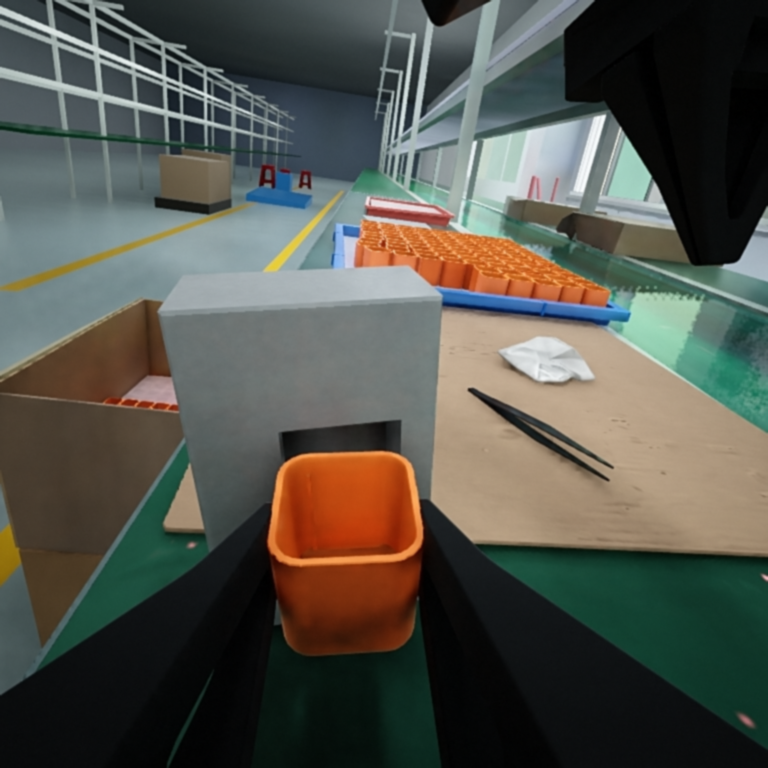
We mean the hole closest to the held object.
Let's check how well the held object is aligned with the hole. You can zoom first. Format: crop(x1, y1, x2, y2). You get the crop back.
crop(200, 400, 500, 700)
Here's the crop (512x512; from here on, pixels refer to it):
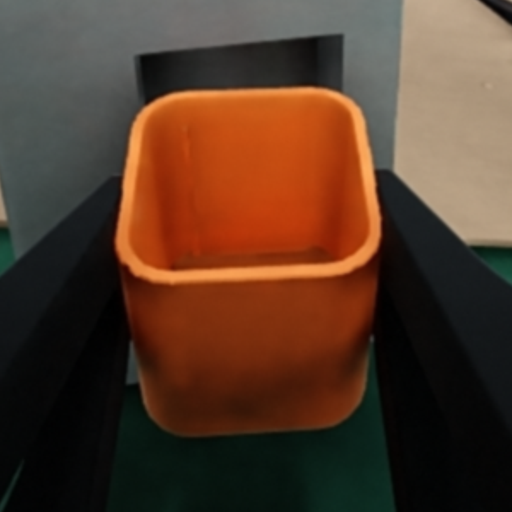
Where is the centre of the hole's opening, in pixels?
[245, 137]
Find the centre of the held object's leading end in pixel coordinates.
[251, 172]
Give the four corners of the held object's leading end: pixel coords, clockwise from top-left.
[158, 90], [338, 84], [330, 242], [175, 249]
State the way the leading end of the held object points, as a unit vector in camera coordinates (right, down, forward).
[-0.07, -0.54, 0.84]
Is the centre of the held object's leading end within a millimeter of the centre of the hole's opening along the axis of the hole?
No
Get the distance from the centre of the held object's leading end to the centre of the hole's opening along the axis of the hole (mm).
9
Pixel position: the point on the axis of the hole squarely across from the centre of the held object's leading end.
[252, 171]
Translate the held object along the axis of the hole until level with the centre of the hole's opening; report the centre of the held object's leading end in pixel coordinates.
[244, 138]
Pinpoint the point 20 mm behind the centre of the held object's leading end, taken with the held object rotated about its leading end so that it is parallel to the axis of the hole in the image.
[271, 269]
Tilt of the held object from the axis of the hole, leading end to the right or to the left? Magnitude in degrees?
8° right
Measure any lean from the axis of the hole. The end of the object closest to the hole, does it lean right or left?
It leans right.
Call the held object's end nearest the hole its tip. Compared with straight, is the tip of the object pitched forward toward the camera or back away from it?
The tip is pitched forward toward the camera.
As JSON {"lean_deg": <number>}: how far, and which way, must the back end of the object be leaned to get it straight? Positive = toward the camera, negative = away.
{"lean_deg": 6}
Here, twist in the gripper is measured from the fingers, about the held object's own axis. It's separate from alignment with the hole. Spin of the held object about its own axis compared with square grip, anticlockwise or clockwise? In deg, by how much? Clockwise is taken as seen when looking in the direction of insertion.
0°
